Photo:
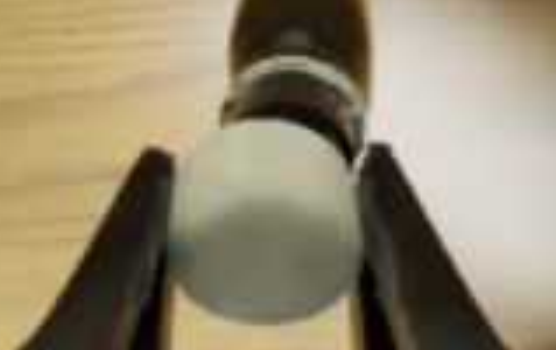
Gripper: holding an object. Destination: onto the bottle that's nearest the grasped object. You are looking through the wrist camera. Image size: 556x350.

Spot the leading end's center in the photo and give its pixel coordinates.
[262, 193]
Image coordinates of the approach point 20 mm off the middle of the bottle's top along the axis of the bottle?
[271, 240]
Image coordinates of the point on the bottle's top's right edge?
[353, 177]
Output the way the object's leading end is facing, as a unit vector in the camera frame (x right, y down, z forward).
[0.05, -0.54, 0.84]
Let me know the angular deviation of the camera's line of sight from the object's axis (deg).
39°
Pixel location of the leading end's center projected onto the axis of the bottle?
[279, 193]
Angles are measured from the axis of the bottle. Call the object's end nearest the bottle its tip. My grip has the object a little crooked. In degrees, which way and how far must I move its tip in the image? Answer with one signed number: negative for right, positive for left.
-8°
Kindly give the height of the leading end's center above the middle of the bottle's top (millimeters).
8.6 mm
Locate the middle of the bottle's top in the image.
[284, 163]
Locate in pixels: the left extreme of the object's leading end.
[174, 183]
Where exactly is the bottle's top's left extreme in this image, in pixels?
[218, 149]
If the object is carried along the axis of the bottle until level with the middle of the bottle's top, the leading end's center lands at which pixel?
[269, 164]
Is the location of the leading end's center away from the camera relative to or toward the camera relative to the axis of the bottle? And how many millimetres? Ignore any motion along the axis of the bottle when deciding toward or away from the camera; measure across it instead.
Away, 0.9 mm
